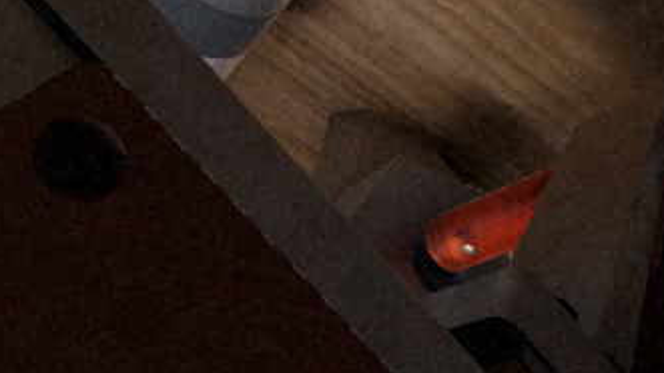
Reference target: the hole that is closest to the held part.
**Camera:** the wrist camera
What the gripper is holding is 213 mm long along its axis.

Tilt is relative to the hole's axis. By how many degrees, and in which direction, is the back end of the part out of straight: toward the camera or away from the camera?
8°, away from the camera

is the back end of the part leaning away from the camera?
yes

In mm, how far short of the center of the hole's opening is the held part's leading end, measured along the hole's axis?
1.5 mm

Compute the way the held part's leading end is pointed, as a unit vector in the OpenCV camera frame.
[-0.70, 0.43, 0.57]

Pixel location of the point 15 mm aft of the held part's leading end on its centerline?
[478, 230]

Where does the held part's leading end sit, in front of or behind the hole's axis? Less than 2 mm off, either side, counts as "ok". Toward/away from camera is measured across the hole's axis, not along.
ok

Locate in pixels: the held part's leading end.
[435, 249]

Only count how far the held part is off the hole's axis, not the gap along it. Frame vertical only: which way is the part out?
Toward the top

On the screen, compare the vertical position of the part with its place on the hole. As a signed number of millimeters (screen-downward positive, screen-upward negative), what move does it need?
+4.2 mm

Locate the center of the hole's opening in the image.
[438, 266]

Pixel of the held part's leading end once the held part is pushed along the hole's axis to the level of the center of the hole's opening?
[432, 250]

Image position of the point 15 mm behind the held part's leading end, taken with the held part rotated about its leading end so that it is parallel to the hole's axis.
[473, 233]
